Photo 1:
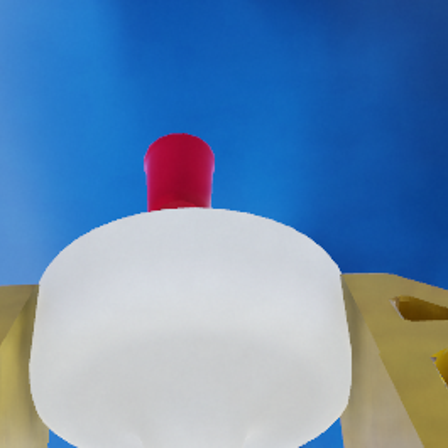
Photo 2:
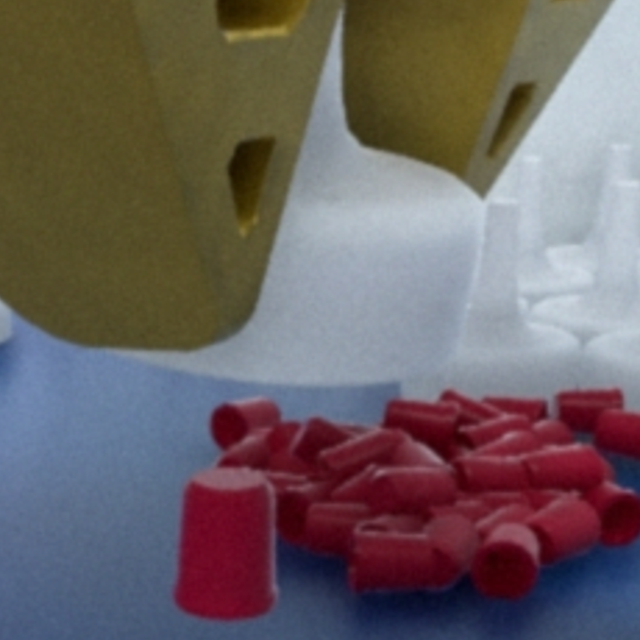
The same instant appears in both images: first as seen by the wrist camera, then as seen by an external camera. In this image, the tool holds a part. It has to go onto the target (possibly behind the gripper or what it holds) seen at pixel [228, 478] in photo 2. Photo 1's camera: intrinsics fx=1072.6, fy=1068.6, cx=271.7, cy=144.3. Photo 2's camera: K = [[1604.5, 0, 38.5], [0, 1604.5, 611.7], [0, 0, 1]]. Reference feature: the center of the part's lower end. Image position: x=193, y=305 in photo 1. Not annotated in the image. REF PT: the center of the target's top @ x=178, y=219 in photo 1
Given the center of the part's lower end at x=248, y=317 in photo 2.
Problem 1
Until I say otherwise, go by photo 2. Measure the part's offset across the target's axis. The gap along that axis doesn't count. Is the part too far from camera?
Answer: Yes

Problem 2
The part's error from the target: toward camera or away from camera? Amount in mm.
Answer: Away from camera, 1 mm.

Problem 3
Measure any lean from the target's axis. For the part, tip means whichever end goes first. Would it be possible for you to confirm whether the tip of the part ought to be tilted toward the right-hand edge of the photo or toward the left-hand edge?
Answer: It ought to be tilted toward the right-hand edge.

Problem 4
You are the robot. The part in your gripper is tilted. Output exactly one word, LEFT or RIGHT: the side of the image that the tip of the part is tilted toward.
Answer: LEFT

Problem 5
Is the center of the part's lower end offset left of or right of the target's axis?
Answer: right

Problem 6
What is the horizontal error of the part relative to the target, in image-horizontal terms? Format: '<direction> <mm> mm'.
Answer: right 1 mm

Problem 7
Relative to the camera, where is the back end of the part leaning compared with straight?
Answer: Toward the camera

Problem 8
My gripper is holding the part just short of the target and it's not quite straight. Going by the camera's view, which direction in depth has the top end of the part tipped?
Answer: Toward the camera
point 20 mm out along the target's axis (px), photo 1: x=177, y=358
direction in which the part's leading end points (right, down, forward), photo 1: [-0.05, -0.73, 0.68]
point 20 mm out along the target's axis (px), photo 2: x=235, y=221
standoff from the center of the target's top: 13 mm
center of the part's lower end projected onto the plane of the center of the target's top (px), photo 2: x=243, y=474
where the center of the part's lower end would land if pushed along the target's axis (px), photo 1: x=192, y=222

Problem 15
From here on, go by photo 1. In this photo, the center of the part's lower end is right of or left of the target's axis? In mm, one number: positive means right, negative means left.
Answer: 2

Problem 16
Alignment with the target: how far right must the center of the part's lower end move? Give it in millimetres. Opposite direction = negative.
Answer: -2
